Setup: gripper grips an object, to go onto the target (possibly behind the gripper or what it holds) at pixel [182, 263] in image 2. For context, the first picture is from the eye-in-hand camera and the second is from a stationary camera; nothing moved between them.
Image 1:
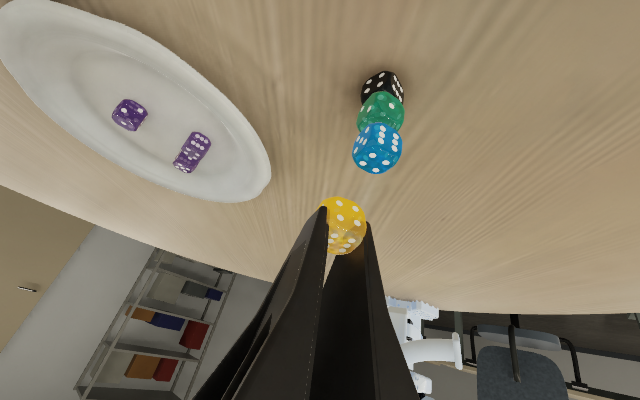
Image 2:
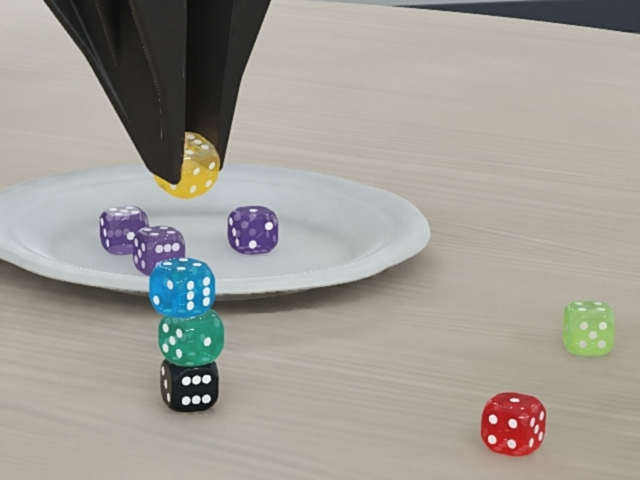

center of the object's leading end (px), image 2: (182, 186)
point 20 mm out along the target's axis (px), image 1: (366, 210)
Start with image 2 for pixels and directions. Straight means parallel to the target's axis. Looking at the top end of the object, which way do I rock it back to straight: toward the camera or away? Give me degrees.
Away from the camera, 17°
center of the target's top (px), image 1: (374, 163)
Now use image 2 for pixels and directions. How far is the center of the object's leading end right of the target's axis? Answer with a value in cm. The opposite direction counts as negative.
0.0
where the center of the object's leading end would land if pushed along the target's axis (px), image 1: (346, 165)
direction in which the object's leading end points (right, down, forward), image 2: [-0.19, 0.82, 0.54]
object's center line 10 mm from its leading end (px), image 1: (338, 233)
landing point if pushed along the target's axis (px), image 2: (181, 253)
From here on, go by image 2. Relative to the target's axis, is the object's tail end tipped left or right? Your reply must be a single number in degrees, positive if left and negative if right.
-8
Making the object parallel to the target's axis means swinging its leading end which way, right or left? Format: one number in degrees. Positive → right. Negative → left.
8
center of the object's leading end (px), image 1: (336, 209)
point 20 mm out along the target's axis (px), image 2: (183, 195)
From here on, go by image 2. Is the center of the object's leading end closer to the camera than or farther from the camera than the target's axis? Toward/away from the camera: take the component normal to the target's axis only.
farther
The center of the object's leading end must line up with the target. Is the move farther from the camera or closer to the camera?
closer
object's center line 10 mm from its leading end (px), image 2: (187, 156)
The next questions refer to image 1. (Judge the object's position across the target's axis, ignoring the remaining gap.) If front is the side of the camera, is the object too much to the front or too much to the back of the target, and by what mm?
Too much to the back, 4 mm.
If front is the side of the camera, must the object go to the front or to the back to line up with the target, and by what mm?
To the front, 4 mm.
